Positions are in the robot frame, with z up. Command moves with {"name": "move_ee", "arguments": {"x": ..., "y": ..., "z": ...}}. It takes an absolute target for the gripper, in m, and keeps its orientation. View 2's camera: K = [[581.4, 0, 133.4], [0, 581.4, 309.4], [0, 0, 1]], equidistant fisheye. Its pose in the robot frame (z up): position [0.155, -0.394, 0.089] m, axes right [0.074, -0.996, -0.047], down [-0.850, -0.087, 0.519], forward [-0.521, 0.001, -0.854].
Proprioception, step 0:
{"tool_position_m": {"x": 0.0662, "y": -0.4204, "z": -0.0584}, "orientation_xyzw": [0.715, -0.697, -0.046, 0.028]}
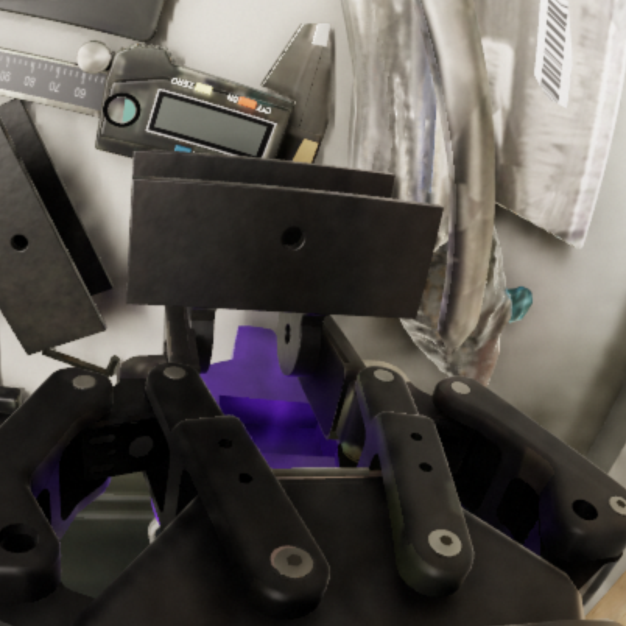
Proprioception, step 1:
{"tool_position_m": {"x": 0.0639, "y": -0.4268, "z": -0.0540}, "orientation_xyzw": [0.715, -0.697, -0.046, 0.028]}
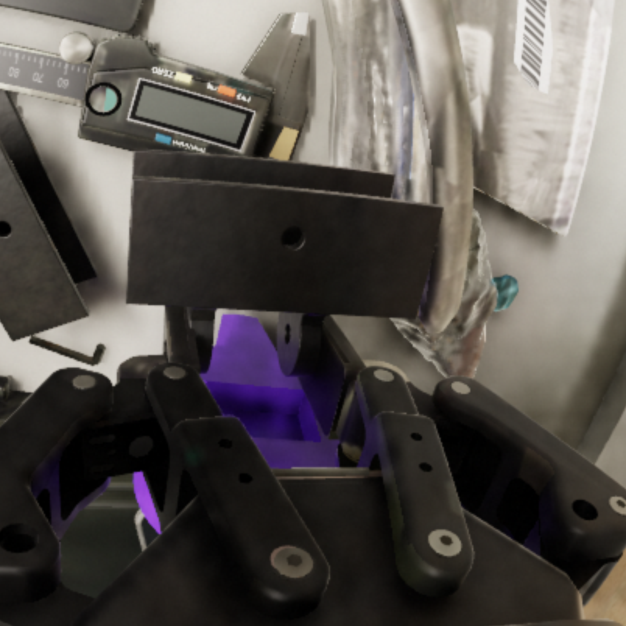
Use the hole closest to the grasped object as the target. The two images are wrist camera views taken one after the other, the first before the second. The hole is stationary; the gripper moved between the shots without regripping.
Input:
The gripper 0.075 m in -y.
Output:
{"name": "move_ee", "arguments": {"x": 0.0639, "y": -0.5018, "z": -0.0540}}
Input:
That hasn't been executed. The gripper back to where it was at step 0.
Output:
{"name": "move_ee", "arguments": {"x": 0.0662, "y": -0.4204, "z": -0.0584}}
